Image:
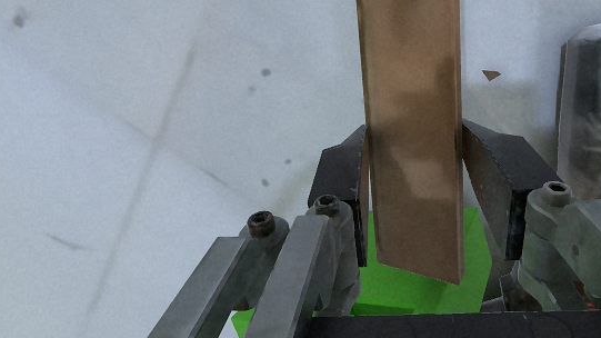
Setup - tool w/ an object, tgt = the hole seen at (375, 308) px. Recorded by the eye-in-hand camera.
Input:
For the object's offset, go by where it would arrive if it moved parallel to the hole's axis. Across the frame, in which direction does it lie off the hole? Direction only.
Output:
right

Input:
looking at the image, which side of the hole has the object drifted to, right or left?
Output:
right

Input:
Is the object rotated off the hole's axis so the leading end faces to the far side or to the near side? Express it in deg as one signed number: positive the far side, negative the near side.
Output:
3

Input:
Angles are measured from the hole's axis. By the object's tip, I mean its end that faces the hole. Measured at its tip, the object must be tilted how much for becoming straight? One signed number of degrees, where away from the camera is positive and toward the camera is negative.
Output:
-3°

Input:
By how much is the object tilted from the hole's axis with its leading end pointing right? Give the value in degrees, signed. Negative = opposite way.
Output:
-13

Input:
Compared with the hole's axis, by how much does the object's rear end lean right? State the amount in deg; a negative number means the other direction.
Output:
13

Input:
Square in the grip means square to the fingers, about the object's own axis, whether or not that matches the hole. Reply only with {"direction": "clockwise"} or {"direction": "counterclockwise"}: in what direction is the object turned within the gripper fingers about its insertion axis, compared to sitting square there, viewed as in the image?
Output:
{"direction": "clockwise"}

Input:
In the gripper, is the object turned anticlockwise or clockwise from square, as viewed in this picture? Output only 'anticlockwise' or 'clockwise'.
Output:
clockwise

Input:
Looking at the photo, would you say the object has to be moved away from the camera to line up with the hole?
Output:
Yes

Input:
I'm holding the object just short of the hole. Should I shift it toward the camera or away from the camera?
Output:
I should shift it away from the camera.

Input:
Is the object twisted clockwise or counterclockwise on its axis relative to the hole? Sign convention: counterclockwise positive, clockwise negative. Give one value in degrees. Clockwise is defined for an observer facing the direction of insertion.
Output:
0
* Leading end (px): (419, 269)
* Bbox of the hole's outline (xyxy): [336, 296, 417, 322]
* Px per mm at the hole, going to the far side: 1.6
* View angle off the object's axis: 56°
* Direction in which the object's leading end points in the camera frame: [0.08, 0.97, 0.21]
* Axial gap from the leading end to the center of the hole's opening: 15.2 mm
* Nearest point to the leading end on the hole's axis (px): (364, 277)
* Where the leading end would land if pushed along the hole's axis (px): (429, 301)
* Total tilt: 13°
